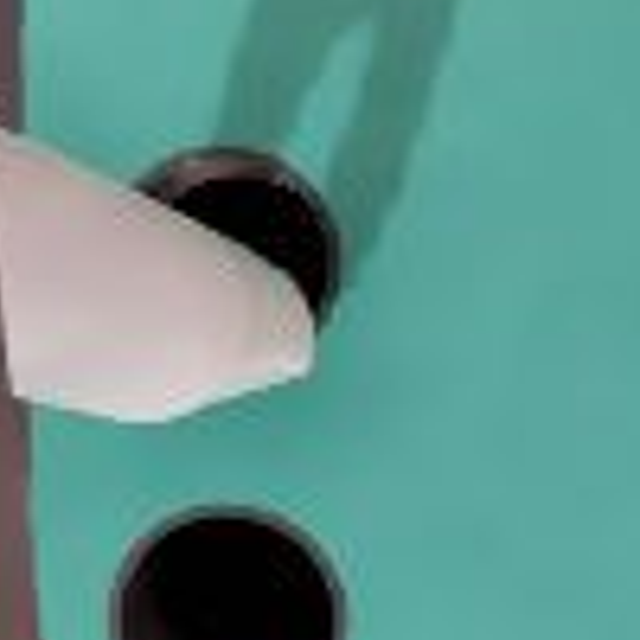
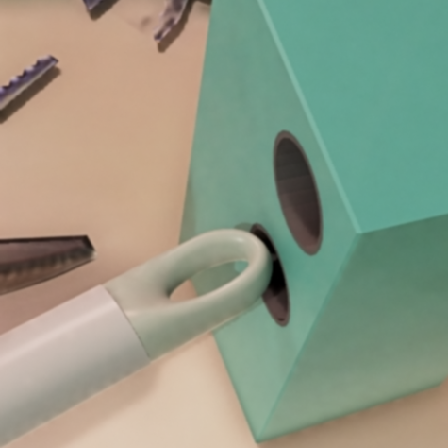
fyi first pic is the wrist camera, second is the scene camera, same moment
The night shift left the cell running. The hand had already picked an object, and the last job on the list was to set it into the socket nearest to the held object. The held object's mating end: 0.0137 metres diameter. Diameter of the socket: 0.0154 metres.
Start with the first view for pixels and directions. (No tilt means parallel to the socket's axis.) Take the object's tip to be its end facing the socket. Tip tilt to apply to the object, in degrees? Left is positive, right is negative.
+13°
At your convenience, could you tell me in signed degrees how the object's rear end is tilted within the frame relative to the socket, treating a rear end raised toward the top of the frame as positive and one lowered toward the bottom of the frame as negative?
+6°
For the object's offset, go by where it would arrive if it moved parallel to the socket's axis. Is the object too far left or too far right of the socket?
right
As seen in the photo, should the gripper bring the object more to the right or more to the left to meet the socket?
It should bring it more to the left.
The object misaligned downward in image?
Yes
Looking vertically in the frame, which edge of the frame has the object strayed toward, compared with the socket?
The bottom edge
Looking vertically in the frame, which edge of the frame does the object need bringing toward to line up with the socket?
The top edge
